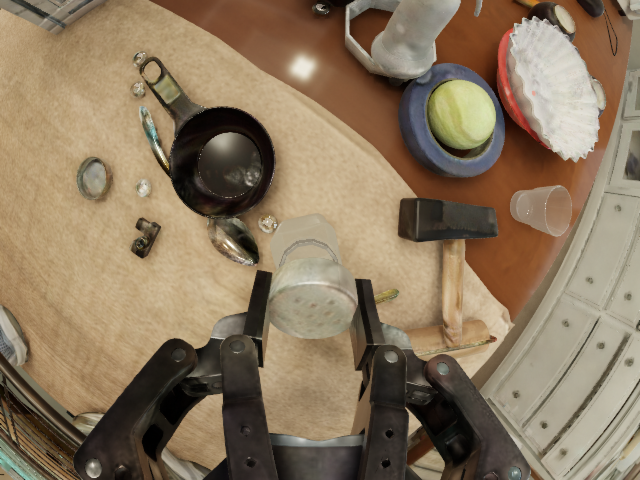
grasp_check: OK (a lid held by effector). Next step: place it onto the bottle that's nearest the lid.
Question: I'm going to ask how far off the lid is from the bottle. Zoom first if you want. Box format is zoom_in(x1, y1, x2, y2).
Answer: zoom_in(240, 240, 390, 390)
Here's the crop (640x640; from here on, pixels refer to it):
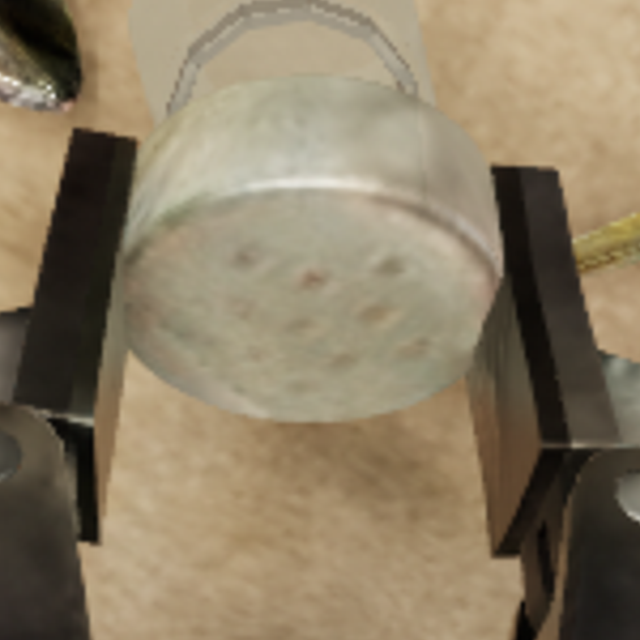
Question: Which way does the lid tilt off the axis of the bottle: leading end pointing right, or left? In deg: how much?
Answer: 6° right
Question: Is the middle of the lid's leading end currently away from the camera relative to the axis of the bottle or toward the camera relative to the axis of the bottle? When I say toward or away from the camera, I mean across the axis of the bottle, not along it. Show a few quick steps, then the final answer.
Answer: Leading end at (307, 208), bottle at (296, 133)
Gap along the axis ≈ 32.2 mm
Pushed straight on, it lands at (295, 122)
Its miss has a component of 11.0 px toward the camera
Scale that way ≈ 7.07 px/mm
Offset = 11.0 / 7.07 = 1.6 mm
Answer: toward
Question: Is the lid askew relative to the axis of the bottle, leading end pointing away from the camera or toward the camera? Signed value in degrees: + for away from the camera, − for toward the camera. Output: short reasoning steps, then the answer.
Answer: If it were straight, the lid would be seen about 21° from end-on
It's seen about 46° from end-on
Its back end leans 46 - 21 = 25° away from the camera, so its leading end points toward the camera
Answer: -25
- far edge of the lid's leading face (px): (334, 323)
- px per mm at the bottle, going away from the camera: 7.0
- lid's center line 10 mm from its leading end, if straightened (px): (313, 243)
